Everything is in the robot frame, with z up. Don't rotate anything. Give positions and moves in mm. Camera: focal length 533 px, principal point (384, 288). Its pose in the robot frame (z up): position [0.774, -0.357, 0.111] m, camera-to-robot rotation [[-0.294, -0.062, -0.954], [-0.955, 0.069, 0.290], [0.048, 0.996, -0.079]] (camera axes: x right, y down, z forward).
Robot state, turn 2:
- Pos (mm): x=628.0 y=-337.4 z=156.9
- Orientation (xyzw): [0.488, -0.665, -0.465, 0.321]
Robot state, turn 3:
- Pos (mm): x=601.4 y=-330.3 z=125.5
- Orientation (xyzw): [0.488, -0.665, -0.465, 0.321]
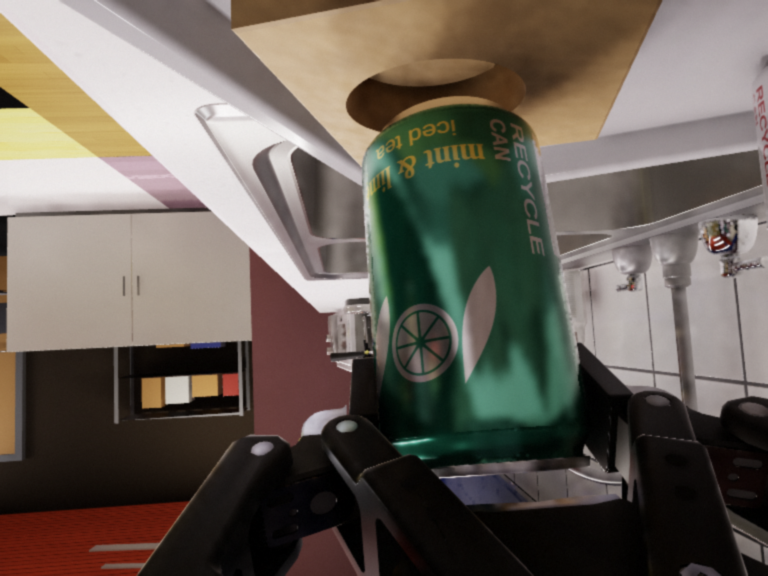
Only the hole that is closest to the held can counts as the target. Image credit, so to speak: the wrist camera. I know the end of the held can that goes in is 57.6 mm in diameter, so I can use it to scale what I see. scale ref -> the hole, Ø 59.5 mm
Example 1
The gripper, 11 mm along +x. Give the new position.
x=612.4 y=-330.3 z=125.5
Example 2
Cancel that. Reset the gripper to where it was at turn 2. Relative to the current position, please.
x=26.6 y=-7.1 z=31.4
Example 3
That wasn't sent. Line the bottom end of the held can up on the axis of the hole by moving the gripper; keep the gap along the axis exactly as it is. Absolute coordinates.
x=602.0 y=-327.3 z=125.5
